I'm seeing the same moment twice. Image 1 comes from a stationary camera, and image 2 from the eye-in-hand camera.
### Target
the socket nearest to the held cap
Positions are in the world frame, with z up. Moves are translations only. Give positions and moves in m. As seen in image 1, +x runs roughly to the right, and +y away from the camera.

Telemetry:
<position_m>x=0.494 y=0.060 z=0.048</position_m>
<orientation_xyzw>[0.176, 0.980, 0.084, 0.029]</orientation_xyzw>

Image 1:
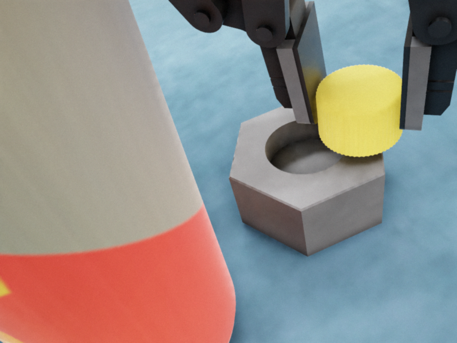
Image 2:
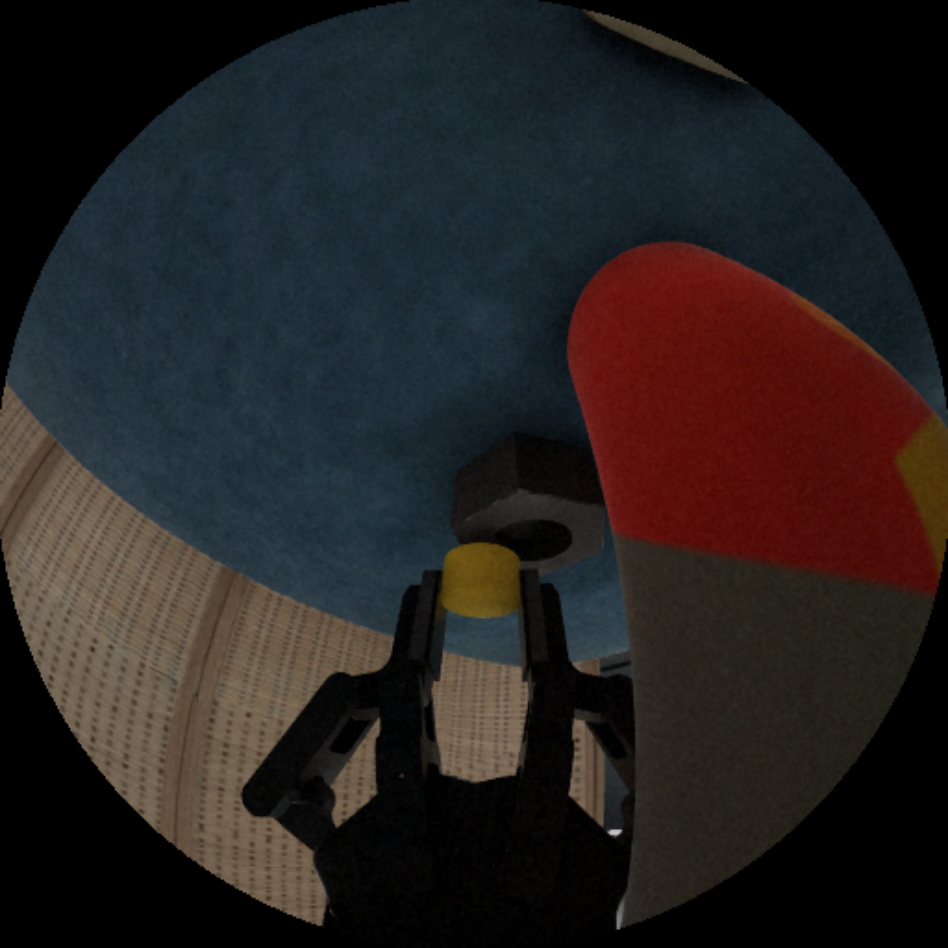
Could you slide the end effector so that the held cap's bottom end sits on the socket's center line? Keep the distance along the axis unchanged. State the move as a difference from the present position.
x=-0.020 y=0.001 z=0.000

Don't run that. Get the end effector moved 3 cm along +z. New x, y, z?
x=0.494 y=0.060 z=0.078
